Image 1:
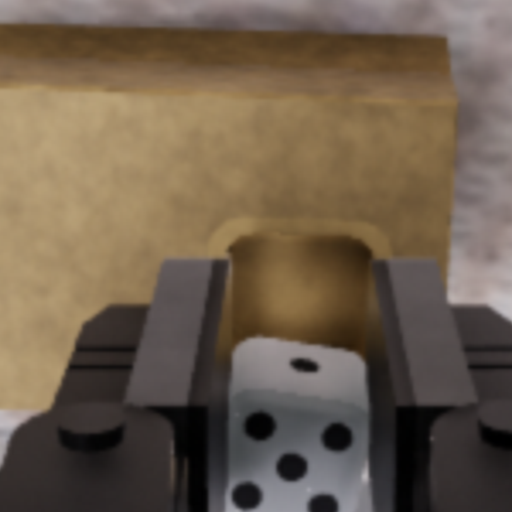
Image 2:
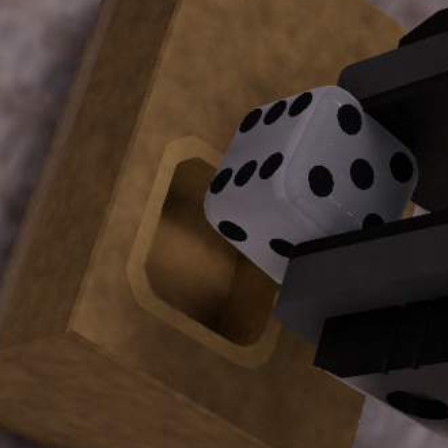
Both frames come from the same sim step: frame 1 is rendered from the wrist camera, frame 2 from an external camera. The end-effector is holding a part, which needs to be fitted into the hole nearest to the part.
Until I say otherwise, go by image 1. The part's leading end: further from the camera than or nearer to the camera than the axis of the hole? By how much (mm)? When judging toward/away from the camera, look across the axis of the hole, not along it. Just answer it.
Further, 6 mm
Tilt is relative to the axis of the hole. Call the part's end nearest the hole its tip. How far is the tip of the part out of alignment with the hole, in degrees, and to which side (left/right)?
2 degrees, left
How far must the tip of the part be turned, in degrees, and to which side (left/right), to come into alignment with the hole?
2 degrees, right
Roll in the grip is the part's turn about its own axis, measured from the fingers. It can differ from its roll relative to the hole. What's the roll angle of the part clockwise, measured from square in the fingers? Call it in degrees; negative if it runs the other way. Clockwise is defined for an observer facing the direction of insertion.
10
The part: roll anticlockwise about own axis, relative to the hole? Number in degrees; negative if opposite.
-8
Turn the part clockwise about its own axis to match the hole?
No
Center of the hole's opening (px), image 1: (298, 305)
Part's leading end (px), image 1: (292, 399)
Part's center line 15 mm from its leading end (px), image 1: (291, 465)
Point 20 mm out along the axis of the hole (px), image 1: (293, 377)
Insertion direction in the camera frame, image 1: [-0.03, -0.24, 0.97]
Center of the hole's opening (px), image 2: (219, 252)
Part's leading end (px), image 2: (264, 202)
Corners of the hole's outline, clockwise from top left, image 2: (182, 145), (296, 222), (257, 358), (137, 285)
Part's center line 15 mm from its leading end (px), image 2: (360, 174)
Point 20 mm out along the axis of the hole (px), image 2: (342, 216)
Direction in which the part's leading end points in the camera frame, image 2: [-0.65, 0.17, 0.74]
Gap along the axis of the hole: 14 mm
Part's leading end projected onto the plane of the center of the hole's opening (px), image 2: (182, 227)
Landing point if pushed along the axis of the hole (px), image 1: (296, 348)
